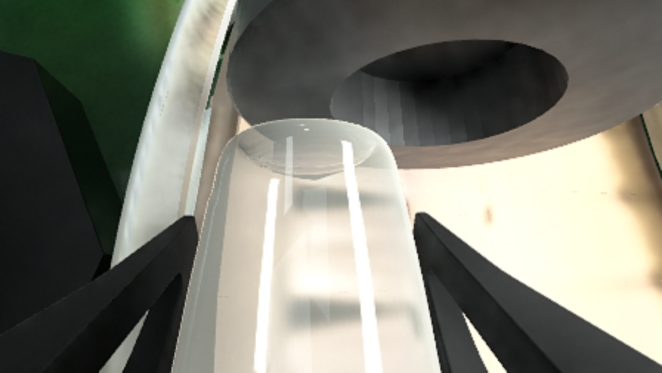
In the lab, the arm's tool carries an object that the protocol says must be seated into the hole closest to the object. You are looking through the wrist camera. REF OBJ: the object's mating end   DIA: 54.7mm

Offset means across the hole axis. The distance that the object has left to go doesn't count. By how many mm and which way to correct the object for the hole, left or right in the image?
37 mm right

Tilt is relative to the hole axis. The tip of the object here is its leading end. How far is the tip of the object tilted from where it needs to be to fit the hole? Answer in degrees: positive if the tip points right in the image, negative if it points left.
-2°

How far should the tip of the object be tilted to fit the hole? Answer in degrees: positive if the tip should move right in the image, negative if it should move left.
+2°

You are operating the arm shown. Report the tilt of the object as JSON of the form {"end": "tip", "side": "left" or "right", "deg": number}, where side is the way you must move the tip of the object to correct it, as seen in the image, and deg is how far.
{"end": "tip", "side": "right", "deg": 2}

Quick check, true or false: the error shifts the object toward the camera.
False

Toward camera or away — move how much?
11 mm toward the camera.

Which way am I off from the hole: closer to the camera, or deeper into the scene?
Deeper into the scene.
